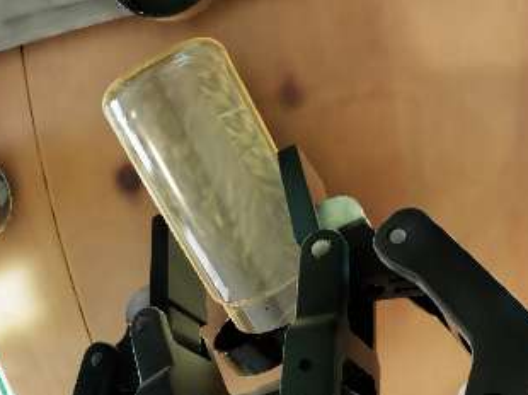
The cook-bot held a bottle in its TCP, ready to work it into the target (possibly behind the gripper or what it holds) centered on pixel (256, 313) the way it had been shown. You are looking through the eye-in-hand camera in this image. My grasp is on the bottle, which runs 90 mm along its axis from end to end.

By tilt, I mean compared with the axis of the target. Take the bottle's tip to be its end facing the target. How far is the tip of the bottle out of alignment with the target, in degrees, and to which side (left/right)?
6 degrees, left

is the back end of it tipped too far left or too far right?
right

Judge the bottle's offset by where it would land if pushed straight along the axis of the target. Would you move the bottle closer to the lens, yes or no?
No

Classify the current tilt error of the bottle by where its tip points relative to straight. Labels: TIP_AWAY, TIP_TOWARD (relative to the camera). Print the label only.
TIP_AWAY

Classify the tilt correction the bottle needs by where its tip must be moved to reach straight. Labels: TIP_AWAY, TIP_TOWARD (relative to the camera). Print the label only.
TIP_TOWARD

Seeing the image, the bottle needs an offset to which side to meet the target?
The left

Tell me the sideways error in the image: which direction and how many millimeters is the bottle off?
Right, 12.0 mm
